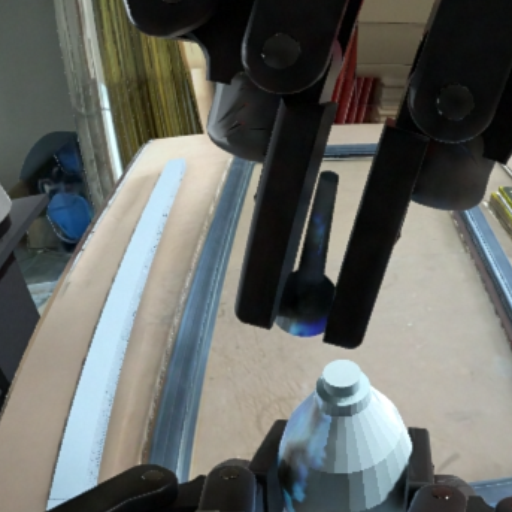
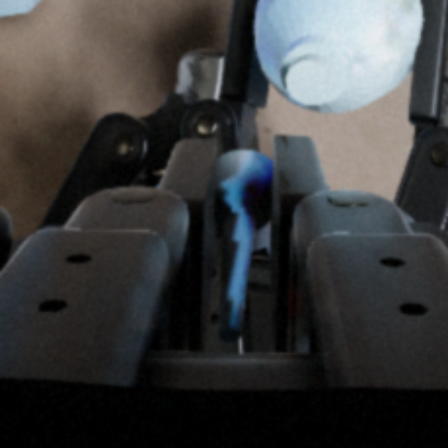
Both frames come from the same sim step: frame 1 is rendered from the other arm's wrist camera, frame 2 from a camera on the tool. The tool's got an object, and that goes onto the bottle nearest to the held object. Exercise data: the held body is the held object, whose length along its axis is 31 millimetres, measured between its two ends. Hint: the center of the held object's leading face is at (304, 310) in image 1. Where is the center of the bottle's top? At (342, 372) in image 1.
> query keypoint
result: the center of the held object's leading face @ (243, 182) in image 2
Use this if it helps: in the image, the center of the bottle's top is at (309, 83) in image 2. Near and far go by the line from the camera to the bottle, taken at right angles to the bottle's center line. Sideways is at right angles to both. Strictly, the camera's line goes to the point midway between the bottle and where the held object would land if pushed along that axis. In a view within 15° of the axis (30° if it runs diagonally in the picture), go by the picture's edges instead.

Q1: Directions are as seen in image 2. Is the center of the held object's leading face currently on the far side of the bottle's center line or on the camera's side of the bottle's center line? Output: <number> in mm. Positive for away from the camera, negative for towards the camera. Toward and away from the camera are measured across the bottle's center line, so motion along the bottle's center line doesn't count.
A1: 9.7
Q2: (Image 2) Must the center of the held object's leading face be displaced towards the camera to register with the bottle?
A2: Yes
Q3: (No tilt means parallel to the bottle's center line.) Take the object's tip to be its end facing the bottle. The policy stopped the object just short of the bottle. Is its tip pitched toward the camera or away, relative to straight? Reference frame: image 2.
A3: Its tip is pitched toward the camera.
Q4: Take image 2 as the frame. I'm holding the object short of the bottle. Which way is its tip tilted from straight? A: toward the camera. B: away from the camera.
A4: A
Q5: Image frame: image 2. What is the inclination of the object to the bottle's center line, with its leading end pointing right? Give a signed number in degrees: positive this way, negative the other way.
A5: -14
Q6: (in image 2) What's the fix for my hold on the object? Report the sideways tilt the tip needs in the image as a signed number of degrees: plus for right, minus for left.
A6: 14°
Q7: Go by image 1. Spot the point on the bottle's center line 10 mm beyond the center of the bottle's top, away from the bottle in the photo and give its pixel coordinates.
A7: (340, 341)
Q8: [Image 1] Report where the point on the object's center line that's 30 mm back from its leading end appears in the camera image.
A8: (327, 180)
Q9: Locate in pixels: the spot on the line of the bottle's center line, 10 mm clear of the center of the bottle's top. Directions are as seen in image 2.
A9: (297, 104)
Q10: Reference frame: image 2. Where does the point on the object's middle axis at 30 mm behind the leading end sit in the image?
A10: (228, 323)
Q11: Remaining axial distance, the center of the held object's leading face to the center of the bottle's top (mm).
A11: 24.9 mm
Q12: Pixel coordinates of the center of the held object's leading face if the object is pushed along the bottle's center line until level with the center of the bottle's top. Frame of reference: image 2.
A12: (278, 119)
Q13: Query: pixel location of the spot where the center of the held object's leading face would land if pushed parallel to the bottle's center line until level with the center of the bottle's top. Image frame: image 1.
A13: (312, 396)
